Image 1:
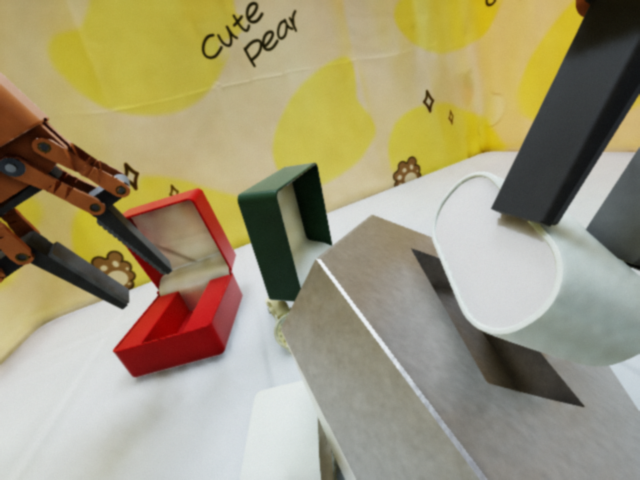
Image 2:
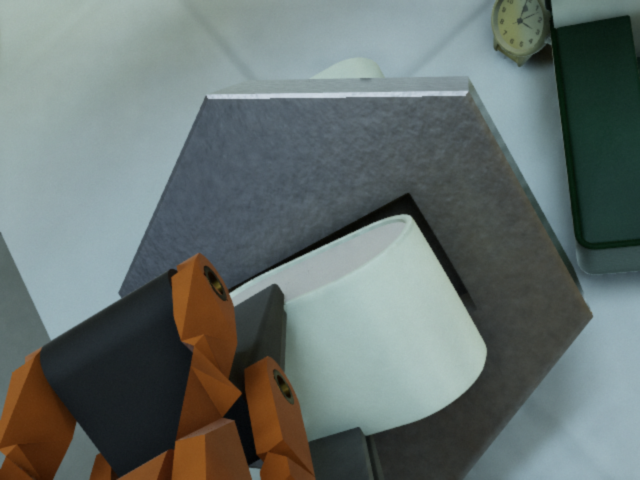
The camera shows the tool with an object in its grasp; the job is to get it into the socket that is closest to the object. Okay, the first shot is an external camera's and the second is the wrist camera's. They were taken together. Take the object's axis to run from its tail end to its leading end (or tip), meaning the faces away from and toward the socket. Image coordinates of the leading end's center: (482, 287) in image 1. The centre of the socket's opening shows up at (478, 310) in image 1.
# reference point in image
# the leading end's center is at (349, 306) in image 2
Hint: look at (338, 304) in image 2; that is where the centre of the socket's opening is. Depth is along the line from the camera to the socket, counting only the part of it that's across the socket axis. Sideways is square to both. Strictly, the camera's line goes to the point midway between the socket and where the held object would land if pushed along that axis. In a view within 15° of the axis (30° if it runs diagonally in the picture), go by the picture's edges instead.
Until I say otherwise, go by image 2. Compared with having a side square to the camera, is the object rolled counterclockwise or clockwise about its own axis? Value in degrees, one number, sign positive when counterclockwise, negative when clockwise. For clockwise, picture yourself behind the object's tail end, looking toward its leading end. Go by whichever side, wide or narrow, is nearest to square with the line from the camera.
-32.8
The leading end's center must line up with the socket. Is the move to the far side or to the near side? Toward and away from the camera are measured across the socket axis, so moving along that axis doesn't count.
far side
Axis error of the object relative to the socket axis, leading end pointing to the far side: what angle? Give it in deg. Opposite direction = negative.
-7.7
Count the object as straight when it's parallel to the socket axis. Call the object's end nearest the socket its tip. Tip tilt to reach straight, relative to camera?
7.7° away from the camera.
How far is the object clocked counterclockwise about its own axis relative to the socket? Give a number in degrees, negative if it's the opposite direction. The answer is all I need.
-1.0
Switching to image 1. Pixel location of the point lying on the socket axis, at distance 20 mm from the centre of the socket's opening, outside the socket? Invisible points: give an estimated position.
(510, 276)
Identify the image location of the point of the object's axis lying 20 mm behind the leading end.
(519, 257)
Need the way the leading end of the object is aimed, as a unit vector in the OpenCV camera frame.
[-0.40, 0.70, 0.59]
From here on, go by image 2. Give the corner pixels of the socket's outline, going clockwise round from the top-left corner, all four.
(208, 299), (409, 191), (479, 310), (277, 401)
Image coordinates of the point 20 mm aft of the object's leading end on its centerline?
(329, 340)
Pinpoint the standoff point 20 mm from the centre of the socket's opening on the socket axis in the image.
(326, 332)
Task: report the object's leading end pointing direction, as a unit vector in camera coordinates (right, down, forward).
[0.32, -0.40, 0.86]
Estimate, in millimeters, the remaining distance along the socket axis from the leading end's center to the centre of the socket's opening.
8.2 mm
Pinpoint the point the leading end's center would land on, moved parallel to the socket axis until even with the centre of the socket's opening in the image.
(353, 295)
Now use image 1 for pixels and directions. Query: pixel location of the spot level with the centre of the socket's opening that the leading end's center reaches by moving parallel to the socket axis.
(470, 299)
